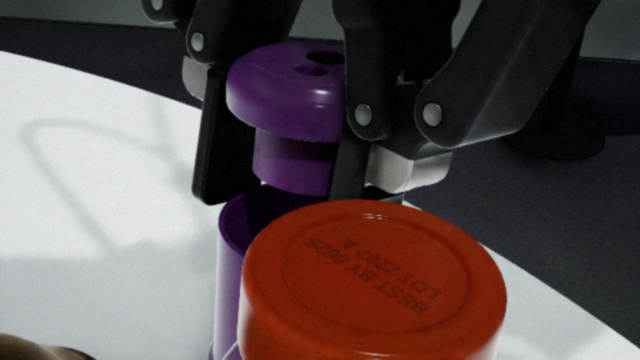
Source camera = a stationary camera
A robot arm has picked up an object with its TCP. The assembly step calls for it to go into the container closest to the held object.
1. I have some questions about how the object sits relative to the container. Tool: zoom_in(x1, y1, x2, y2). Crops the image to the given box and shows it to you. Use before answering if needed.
zoom_in(180, 20, 470, 310)
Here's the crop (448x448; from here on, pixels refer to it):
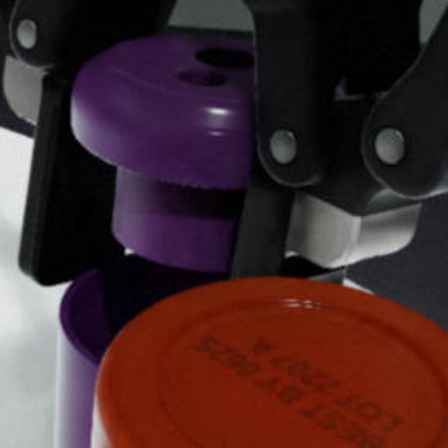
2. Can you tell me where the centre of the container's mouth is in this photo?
(180, 314)
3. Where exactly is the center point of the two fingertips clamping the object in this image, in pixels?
(164, 334)
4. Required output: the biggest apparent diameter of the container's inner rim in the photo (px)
224 px
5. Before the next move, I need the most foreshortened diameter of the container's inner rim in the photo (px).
127 px
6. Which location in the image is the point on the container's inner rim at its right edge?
(293, 324)
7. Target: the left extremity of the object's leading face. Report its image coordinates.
(112, 224)
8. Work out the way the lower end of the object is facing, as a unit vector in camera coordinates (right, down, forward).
[-0.11, 0.91, 0.41]
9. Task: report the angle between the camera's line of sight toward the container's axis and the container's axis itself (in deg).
55 deg
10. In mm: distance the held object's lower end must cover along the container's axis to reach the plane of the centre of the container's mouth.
16.1 mm
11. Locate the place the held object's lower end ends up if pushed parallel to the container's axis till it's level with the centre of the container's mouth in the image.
(189, 311)
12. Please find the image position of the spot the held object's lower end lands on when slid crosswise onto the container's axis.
(187, 236)
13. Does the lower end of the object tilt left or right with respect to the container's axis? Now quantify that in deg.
left, 1 deg
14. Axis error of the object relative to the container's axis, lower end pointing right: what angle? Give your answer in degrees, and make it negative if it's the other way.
-1
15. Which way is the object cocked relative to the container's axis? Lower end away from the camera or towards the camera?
towards
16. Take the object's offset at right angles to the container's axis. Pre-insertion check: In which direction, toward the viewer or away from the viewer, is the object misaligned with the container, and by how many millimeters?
Away from the viewer, 1.1 mm
